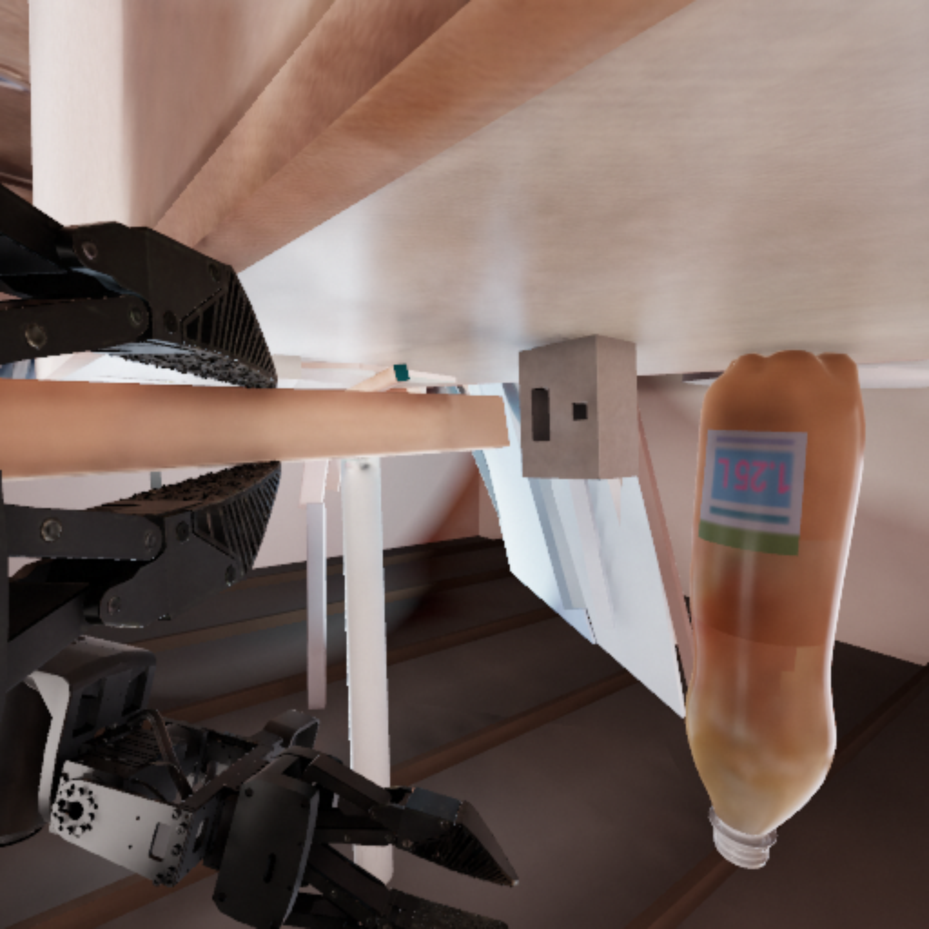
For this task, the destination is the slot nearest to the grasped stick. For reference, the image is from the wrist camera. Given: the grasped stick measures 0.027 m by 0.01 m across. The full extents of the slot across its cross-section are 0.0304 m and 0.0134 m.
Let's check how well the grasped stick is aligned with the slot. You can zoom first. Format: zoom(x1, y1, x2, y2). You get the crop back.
zoom(290, 230, 610, 550)
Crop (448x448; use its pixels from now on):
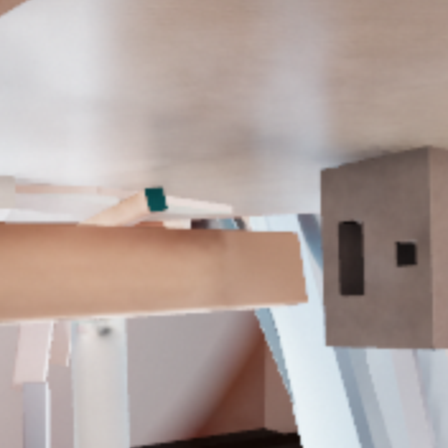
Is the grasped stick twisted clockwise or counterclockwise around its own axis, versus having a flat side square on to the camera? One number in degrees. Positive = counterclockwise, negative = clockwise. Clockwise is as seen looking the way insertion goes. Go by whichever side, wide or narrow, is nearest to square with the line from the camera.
10
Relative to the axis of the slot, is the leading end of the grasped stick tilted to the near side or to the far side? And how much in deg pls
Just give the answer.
Far side, 5 deg
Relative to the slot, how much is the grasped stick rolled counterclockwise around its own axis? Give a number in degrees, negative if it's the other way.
7
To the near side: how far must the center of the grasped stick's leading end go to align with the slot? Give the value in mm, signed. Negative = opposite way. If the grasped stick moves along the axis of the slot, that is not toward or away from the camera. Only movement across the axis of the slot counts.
-0.5
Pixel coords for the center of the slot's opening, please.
(351, 258)
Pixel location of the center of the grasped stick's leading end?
(293, 269)
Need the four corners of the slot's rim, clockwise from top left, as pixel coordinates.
(337, 222), (362, 219), (364, 295), (339, 296)
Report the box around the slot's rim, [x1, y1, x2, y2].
[337, 219, 364, 296]
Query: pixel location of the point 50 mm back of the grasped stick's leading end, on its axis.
(193, 271)
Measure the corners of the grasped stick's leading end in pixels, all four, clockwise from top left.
(279, 237), (298, 231), (308, 302), (289, 306)
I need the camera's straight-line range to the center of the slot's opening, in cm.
31.3 cm
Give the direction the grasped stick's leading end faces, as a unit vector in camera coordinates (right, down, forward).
[0.71, -0.07, 0.70]
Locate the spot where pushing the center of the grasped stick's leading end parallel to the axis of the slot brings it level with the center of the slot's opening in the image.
(351, 270)
